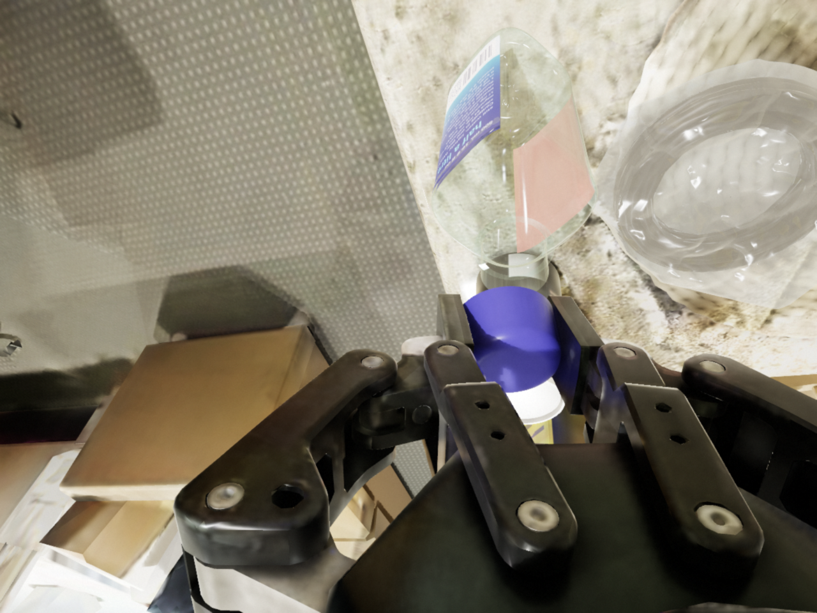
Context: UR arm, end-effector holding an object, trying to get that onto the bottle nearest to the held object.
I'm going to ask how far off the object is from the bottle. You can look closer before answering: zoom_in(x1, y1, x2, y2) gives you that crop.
zoom_in(380, 130, 650, 400)
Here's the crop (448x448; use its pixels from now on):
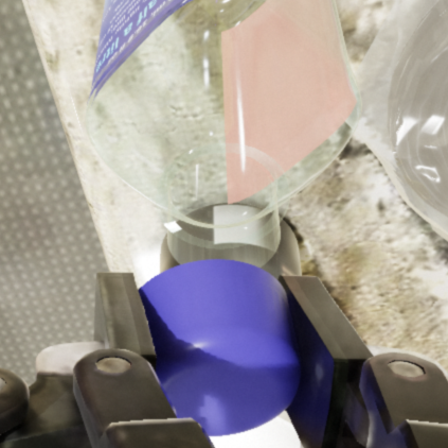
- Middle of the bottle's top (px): (223, 238)
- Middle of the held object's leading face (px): (205, 314)
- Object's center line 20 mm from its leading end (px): (219, 399)
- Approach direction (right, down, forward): [0.12, -0.71, 0.69]
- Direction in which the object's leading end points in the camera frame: [0.00, -0.74, 0.67]
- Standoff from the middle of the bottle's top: 33.5 mm
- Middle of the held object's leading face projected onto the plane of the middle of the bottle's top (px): (204, 203)
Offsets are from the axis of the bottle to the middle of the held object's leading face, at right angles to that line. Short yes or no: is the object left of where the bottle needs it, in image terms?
Yes
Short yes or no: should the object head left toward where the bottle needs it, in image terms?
No
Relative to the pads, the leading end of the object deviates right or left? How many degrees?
0°
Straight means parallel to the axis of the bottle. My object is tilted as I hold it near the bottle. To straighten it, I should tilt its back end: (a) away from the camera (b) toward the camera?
b
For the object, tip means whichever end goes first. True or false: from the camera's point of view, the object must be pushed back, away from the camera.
True
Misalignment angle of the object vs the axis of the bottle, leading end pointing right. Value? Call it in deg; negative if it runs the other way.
-6
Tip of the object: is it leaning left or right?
Left.
